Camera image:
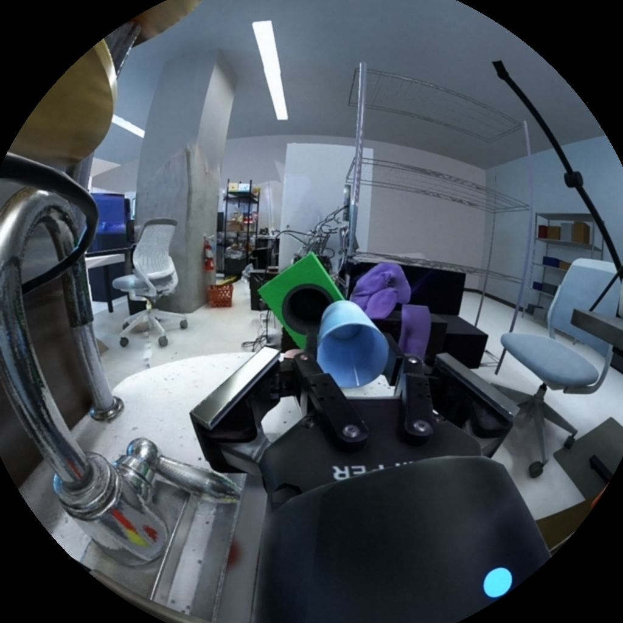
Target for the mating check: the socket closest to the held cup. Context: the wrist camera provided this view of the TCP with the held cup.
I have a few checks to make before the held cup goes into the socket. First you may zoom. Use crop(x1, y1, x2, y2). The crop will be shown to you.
crop(240, 230, 410, 400)
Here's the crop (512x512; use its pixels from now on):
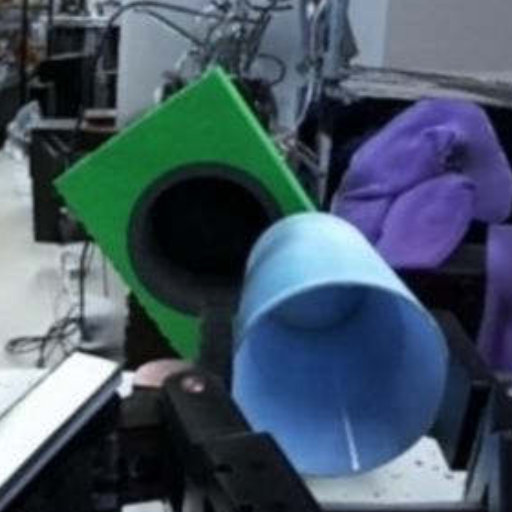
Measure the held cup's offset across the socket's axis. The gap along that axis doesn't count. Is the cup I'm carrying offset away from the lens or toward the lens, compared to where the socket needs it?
It's offset away from the lens.
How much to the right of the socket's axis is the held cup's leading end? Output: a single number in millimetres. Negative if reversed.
32.0
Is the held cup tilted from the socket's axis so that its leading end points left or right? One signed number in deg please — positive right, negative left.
-1
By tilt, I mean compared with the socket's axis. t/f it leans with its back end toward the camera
false
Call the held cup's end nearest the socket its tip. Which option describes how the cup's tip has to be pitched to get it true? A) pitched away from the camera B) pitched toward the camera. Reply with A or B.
A
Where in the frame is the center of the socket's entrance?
[206, 242]
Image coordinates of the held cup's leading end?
[310, 273]
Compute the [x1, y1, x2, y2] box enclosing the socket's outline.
[140, 176, 274, 305]
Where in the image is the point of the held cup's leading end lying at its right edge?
[374, 270]
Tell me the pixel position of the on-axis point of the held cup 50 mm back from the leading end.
[330, 352]
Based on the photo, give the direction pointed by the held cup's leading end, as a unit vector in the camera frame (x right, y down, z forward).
[0.03, -0.33, 0.95]
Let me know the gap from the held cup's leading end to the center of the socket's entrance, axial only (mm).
27.1 mm
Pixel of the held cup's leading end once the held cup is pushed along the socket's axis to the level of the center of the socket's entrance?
[303, 247]
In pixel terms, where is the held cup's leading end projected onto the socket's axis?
[202, 268]
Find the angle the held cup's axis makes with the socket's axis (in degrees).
3 deg
